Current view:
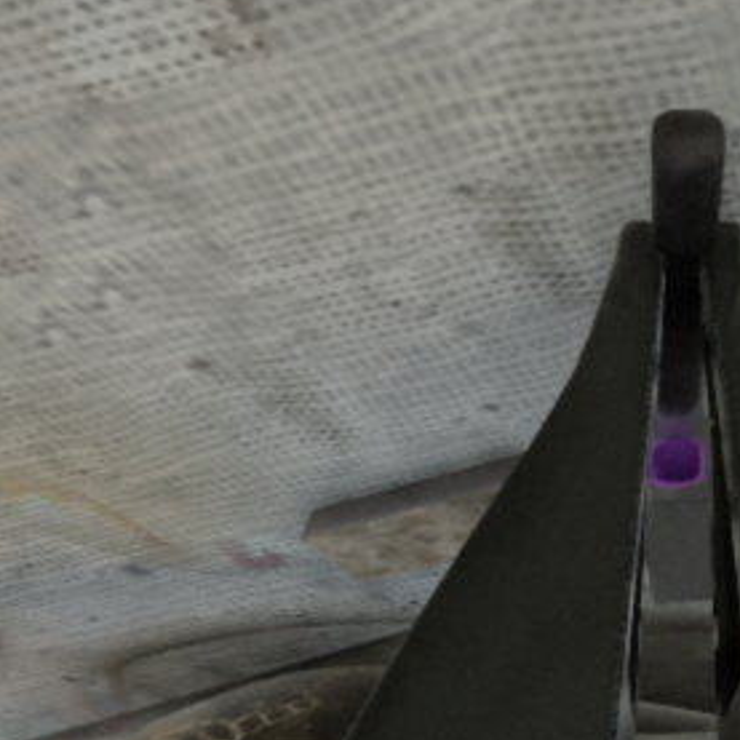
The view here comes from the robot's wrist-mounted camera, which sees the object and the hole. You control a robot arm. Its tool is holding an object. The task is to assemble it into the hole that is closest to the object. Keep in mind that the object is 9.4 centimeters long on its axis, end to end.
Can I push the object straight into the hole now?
No. Swing the object's tail end 4° left and 13° away from the camera, pivoting on its leading end. Shift the object 2.8 mm towards the camera. Then guide it straight in.
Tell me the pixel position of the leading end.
[674, 436]
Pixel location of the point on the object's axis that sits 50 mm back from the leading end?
[679, 316]
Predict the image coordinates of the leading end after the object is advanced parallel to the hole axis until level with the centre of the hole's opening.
[676, 449]
